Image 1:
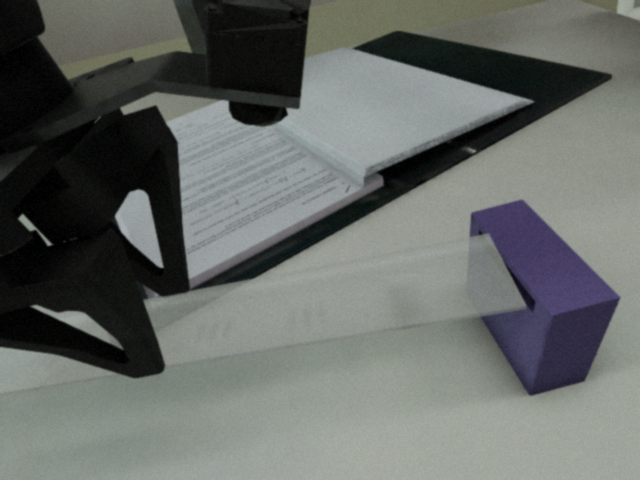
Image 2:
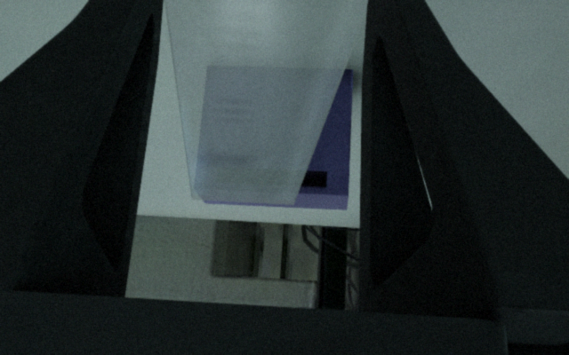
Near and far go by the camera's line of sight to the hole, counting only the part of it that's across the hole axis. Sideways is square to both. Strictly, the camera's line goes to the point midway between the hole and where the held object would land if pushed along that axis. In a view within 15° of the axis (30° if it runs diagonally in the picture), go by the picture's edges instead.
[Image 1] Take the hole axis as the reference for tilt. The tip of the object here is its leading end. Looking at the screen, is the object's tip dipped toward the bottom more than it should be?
Yes

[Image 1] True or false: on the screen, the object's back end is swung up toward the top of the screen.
True

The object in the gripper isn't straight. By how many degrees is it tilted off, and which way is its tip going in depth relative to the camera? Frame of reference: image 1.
9°, tip toward the camera

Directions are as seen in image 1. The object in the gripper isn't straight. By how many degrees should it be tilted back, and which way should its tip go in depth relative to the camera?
9°, tip away from the camera

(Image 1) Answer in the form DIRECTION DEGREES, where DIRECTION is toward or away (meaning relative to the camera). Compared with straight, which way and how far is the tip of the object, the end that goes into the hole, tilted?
toward 9

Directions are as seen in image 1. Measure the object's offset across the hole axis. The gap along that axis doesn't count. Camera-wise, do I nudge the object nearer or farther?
farther

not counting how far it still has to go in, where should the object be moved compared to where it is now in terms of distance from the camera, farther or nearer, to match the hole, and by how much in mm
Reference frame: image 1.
farther, 16.4 mm

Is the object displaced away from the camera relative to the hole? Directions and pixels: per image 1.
No
